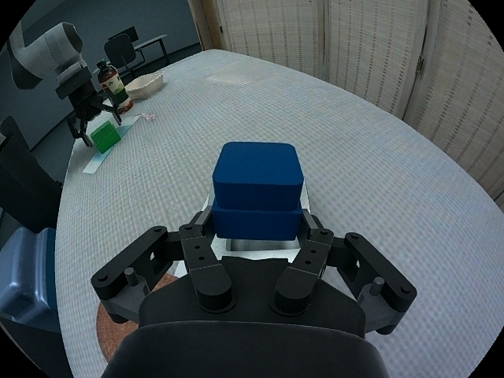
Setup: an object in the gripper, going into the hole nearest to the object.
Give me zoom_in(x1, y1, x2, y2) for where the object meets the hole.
zoom_in(190, 120, 350, 280)
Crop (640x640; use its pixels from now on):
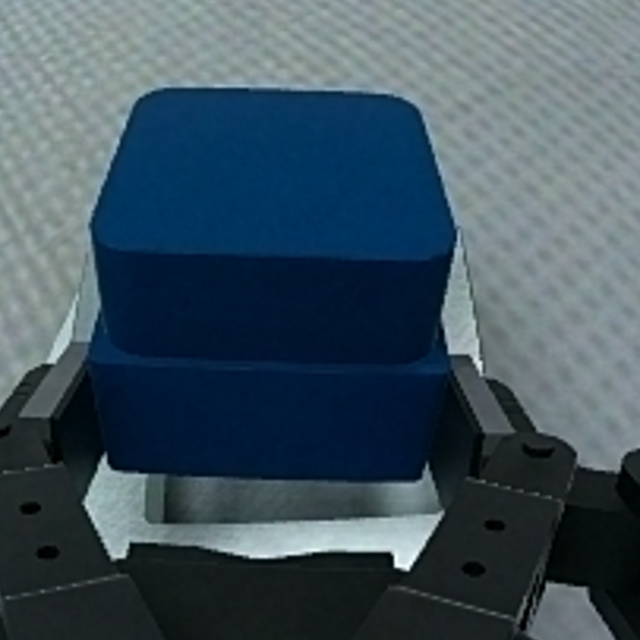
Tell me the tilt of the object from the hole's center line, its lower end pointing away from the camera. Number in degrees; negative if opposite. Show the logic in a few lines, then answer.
Lower end at [269, 366]
50 mm back along its center line: [275, 176]
If it were straight, that would be at [234, 224]
The difference has a component of 46.4 px further from the camera
At about 4.05 px/mm, that's 46.4 / 4.05 = 11.5 mm
Its top leans asin(11.5 / 50) = 13° that way, so its lower end points nearer to the camera
Answer: -13
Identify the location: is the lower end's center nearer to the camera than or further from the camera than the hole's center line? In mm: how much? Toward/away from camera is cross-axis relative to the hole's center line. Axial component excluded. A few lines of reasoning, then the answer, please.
Lower end at [269, 366], hole at [291, 388]
Gap along the axis ≈ 13.7 mm
Pushed straight in, it lands at [276, 394]
Its miss has a component of 3.2 px nearer to the camera
Scale that way ≈ 3.62 px/mm
Offset = 3.2 / 3.62 = 0.9 mm
Answer: 0.9 mm nearer
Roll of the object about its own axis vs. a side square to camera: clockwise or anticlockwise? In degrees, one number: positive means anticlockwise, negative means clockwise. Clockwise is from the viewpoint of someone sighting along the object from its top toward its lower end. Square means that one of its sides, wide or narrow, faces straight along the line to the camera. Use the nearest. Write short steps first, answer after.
Across its lower end, its midline runs from [129, 360] to [409, 370]
Square to the camera, that would run from [129, 361] to [409, 370]
So it's rolled about 0°
Answer: 0
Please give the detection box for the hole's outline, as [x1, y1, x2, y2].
[142, 265, 447, 524]
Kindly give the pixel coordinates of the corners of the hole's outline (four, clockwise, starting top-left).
[164, 283], [419, 265], [447, 513], [142, 524]
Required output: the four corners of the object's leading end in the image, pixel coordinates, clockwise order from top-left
[148, 274], [396, 282], [424, 482], [105, 471]
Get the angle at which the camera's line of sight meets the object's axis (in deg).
45
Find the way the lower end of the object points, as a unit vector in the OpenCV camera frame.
[-0.01, 0.78, 0.62]
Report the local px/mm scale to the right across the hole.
4.2
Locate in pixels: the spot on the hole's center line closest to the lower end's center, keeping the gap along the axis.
[286, 359]
